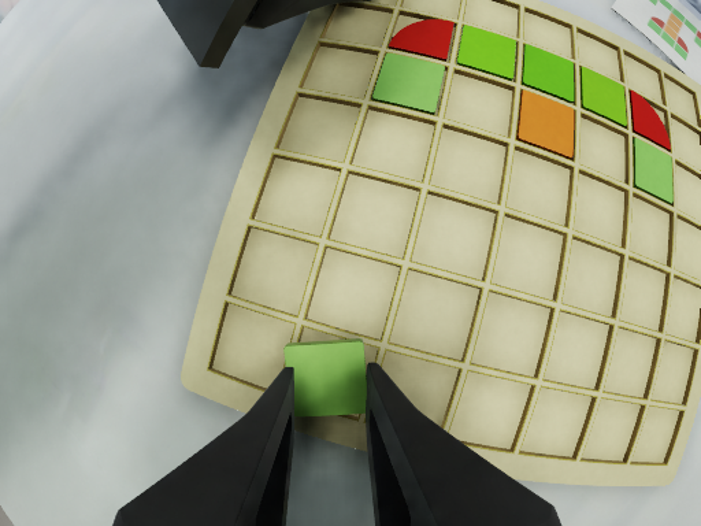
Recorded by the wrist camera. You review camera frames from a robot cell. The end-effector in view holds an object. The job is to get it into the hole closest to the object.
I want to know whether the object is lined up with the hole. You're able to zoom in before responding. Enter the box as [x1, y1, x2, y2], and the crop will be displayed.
[250, 280, 410, 440]
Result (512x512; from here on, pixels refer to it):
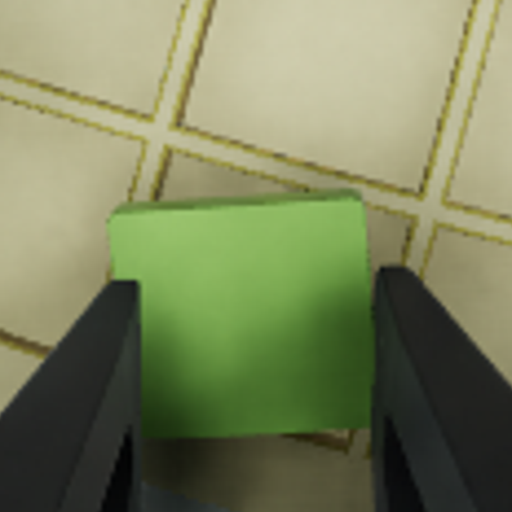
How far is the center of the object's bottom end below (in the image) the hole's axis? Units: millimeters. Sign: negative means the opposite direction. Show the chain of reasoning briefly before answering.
Leading end at (248, 311), hole at (255, 301)
Gap along the axis ≈ 4.5 mm
Pushed straight in, it lands at (253, 303)
Its miss has a component of 2.2 px toward the bottom of the picture
Scale that way ≈ 9.23 px/mm
Offset = 2.2 / 9.23 = 0.2 mm
Answer: +0.2
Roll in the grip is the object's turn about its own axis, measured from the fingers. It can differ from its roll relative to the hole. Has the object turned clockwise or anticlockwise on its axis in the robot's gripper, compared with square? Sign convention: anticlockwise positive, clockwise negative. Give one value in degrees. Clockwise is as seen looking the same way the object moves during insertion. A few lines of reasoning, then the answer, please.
Across its leading end, its midline runs from (126, 317) to (372, 302)
Square in the fingers, that would run from (125, 304) to (372, 315)
So it's rolled about 6° anticlockwise
Answer: +6
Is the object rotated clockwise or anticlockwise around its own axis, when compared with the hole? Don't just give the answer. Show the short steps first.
Across its leading end, its midline runs from (126, 317) to (372, 302)
Matched to the hole, that would run from (128, 278) to (368, 341)
So it's rolled about 20° anticlockwise
Answer: Anticlockwise
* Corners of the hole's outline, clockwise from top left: (167, 149), (413, 220), (345, 447), (104, 375)
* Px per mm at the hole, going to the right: 9.5
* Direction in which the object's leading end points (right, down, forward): [0.01, -0.07, 1.00]
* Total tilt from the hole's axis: 12°
